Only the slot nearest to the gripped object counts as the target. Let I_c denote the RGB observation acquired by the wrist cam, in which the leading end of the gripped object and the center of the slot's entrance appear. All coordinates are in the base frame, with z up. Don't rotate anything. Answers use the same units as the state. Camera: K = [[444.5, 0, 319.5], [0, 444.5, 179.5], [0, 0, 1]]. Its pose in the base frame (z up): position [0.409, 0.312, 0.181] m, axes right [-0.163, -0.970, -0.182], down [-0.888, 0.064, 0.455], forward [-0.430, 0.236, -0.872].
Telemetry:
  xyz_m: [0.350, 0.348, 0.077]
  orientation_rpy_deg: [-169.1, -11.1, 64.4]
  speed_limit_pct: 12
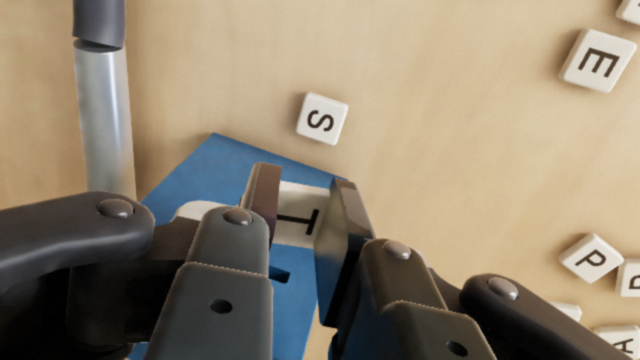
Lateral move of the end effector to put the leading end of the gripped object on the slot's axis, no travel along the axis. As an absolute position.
[0.353, 0.354, 0.074]
